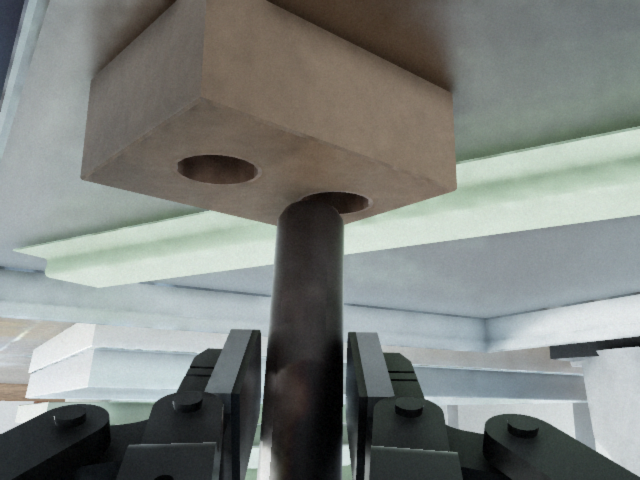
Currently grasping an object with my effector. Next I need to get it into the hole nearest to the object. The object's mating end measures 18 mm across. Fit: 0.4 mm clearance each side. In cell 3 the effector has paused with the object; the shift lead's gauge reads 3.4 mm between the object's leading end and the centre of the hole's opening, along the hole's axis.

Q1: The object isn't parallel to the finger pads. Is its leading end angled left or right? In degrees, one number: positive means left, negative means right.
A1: -1

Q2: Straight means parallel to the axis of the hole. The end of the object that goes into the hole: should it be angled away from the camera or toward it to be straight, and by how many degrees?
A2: Toward the camera, 13°
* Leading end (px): (310, 214)
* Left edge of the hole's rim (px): (299, 203)
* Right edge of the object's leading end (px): (341, 215)
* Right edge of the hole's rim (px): (370, 203)
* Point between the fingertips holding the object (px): (303, 380)
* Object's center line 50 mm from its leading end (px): (302, 401)
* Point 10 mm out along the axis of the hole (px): (334, 239)
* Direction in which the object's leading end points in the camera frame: [0.03, -0.88, 0.47]
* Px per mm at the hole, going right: 3.7
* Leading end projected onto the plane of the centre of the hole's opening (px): (311, 202)
